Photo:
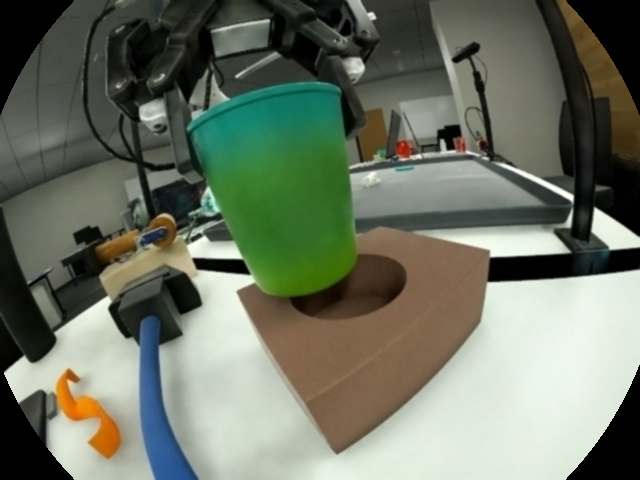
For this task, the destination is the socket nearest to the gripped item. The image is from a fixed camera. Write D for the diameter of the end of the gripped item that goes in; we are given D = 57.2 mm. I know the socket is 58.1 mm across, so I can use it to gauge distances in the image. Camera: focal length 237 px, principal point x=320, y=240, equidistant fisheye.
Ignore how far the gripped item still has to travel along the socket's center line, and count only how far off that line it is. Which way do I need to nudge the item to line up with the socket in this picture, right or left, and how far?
Right, 18.0 mm
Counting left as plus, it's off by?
18.0 mm
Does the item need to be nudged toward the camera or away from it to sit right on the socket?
Toward it
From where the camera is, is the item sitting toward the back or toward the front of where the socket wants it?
back
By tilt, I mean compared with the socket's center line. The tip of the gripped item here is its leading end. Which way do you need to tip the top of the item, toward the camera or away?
away
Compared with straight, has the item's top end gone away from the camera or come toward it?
Toward
